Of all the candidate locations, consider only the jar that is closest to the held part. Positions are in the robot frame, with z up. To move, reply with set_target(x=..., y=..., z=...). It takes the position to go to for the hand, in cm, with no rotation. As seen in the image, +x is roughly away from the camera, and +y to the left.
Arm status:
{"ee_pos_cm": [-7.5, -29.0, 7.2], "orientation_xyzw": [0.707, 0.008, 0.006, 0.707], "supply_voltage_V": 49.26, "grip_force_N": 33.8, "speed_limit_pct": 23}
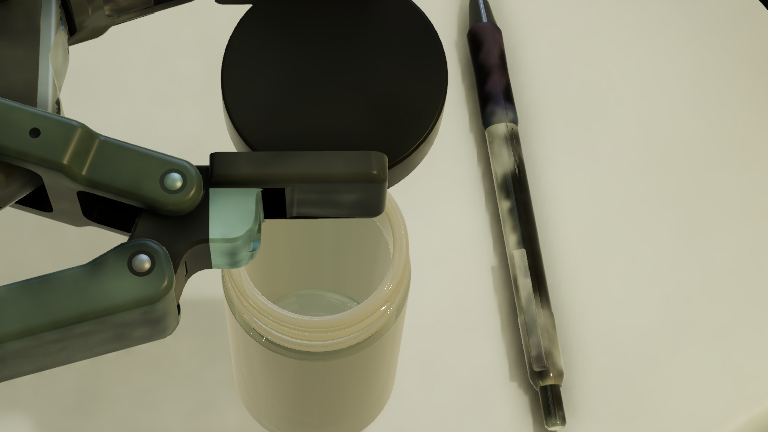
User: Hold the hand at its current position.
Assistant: set_target(x=-7.5, y=-29.0, z=7.2)
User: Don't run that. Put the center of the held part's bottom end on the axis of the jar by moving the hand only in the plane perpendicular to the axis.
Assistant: set_target(x=-9.9, y=-28.6, z=7.2)
